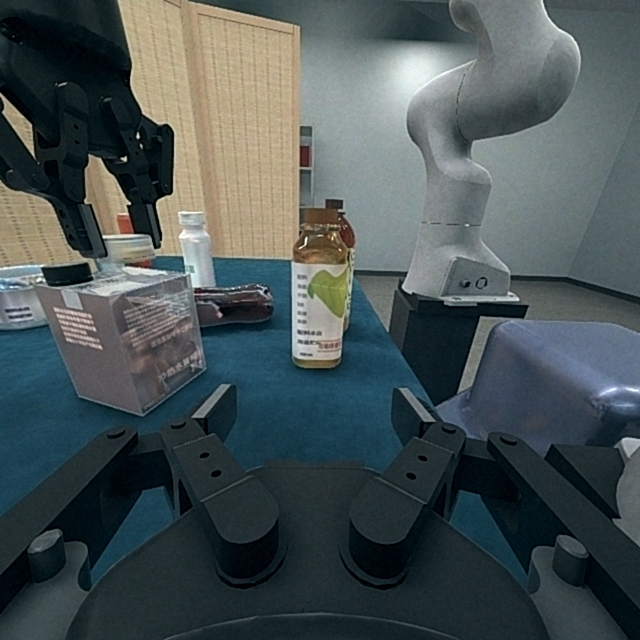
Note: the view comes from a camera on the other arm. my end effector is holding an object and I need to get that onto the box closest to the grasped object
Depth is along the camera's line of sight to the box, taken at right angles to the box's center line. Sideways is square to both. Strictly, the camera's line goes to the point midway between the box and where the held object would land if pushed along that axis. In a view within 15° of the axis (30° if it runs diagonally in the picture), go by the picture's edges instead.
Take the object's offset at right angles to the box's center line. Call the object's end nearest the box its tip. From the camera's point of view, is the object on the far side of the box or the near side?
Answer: The near side

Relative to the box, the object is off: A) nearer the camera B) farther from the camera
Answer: A

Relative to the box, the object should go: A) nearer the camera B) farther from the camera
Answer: B

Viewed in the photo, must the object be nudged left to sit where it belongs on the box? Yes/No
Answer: Yes

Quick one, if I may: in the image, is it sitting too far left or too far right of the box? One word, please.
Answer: right
